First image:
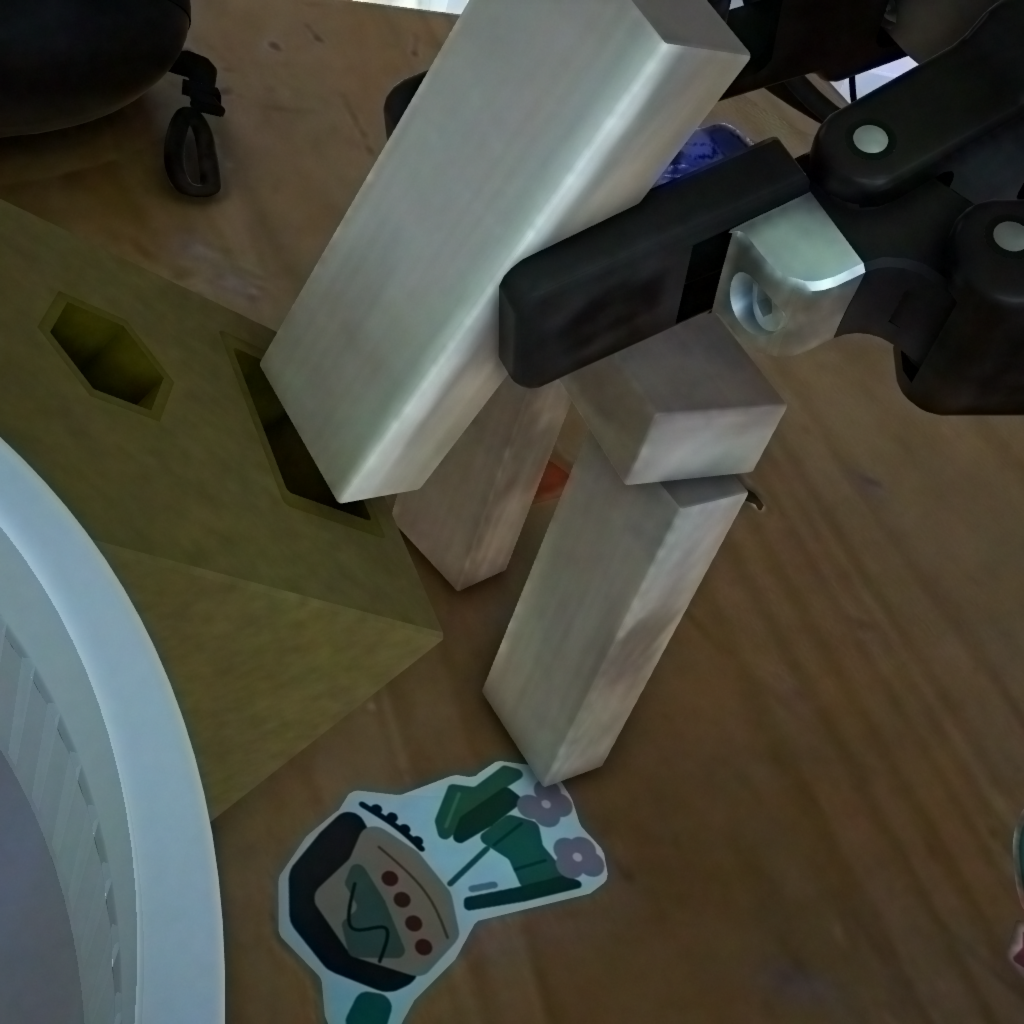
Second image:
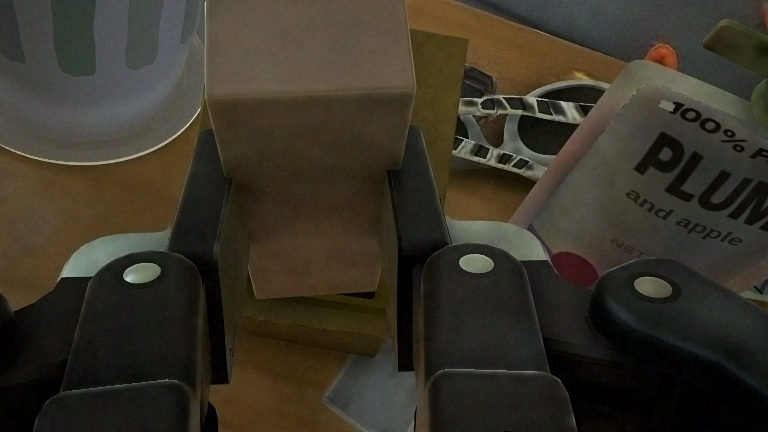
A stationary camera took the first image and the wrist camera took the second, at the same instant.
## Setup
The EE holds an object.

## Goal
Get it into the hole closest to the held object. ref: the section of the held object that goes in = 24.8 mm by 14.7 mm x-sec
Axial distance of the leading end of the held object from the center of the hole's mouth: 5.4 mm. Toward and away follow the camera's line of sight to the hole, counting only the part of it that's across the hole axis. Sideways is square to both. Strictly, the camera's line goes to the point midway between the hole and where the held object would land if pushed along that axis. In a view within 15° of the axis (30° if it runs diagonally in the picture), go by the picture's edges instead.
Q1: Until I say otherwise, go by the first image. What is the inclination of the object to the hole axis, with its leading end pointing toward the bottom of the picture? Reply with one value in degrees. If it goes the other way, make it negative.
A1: 11

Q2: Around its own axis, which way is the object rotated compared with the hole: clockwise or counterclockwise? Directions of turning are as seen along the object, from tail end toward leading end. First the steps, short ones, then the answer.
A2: Across its leading end, its midline runs from [299, 360] to [380, 498]
Matched to the hole, that would run from [315, 360] to [364, 499]
So it's rolled about 12° counterclockwise
Answer: counterclockwise

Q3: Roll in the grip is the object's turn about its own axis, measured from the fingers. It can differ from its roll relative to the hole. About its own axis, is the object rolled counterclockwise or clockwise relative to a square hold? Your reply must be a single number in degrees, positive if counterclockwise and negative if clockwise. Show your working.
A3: Across its leading end, its midline runs from [299, 360] to [380, 498]
Square in the fingers, that would run from [302, 360] to [377, 498]
So it's rolled about 2° counterclockwise
Answer: 2

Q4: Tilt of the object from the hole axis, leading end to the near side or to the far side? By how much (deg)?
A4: 18 deg to the far side
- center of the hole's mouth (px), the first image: [302, 433]
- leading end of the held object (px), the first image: [339, 427]
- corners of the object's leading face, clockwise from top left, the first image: [256, 364], [340, 356], [420, 490], [337, 506]
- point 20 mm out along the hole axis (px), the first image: [400, 344]
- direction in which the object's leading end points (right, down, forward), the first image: [-0.50, 0.58, 0.64]
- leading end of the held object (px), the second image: [314, 262]
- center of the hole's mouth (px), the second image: [329, 260]
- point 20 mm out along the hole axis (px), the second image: [331, 260]
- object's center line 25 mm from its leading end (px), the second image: [313, 213]
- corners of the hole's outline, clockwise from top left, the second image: [272, 211], [397, 230], [385, 308], [259, 290]
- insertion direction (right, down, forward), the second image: [-0.09, 0.05, 0.99]
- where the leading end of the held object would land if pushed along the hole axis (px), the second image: [314, 262]
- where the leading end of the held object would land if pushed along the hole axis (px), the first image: [312, 451]

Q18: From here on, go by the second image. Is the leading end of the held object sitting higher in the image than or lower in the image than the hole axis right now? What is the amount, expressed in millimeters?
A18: 0.5 mm lower

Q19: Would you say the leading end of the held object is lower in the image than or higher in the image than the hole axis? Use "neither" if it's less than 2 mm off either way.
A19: neither
